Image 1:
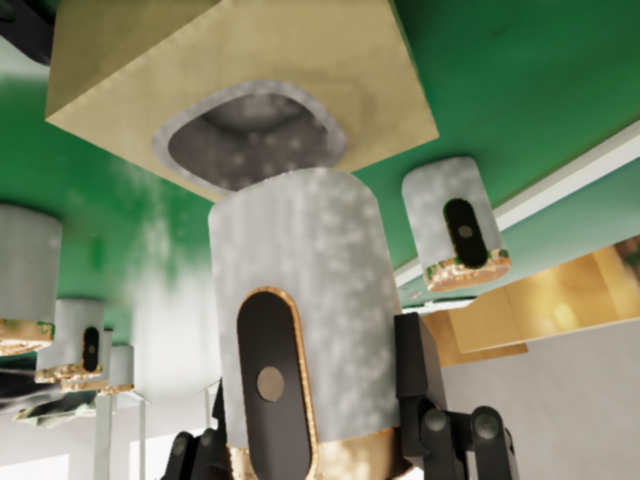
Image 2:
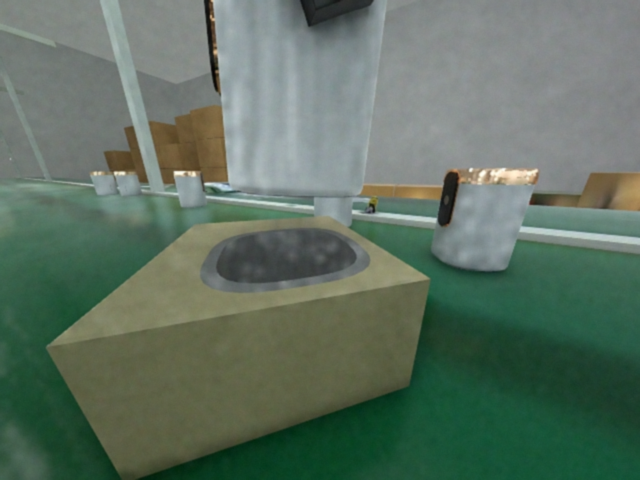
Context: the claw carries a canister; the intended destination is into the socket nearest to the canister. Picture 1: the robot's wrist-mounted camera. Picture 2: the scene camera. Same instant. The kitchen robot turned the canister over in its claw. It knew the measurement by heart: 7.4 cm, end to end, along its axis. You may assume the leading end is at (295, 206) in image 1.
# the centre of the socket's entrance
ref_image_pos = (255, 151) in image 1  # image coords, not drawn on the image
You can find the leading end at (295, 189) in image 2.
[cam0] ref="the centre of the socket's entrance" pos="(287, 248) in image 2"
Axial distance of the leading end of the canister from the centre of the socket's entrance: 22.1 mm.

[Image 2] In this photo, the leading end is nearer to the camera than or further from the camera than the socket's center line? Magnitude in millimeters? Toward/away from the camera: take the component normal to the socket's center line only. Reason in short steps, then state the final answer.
Image 2: leading end at (295, 189), socket at (287, 248)
Image 1: leading end at (295, 206), socket at (255, 151)
Let g be the gap along the axis, d the offset away from image 2's camera, and s the offset to the right in image 2
s ≈ 4.2 mm
In image 2 it looks 24.0 mm out along the axis: 0.93 g + 0.36 d - 0.01 s = 24.0
In image 1 it looks 10.6 mm across the axis (right is positive): 0.91 d + 0.4 s = 10.6
Solving: g = 22.1 mm, d = 9.8 mm
Final answer: 9.8 mm further
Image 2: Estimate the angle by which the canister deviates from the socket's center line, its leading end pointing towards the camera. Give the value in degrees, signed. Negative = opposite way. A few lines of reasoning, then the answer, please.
If it were straight, the canister would be seen about 85° from end-on
It's seen about 85° from end-on
Its rear end leans 85 - 85 = 0°
Final answer: 0
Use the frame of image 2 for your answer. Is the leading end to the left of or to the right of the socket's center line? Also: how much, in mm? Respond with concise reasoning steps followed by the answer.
Leading end at (295, 189), socket at (287, 248)
Gap along the axis ≈ 22.1 mm
Pushed straight in, it lands at (297, 240)
Its miss has a component of 10.1 px to the right
Scale that way ≈ 2.39 px/mm
Offset = 10.1 / 2.39 = 4.2 mm
Final answer: 4.2 mm right
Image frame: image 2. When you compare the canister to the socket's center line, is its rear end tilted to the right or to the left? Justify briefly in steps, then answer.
Leading end at (295, 189)
50 mm back along its center line: (298, 33)
If it were straight, that would be at (289, 33)
The difference has a component of 9.5 px to the right
At about 3.07 px/mm, that's 9.5 / 3.07 = 3.1 mm
Its rear end leans asin(3.1 / 50) = 4° that way, so its leading end points to the left
Final answer: right
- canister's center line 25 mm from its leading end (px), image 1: (307, 282)
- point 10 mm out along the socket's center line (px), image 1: (259, 177)
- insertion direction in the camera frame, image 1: [-0.16, -0.92, 0.35]
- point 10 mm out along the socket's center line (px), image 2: (286, 224)
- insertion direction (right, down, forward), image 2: [0.00, 0.95, 0.32]
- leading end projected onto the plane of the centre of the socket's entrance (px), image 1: (286, 149)
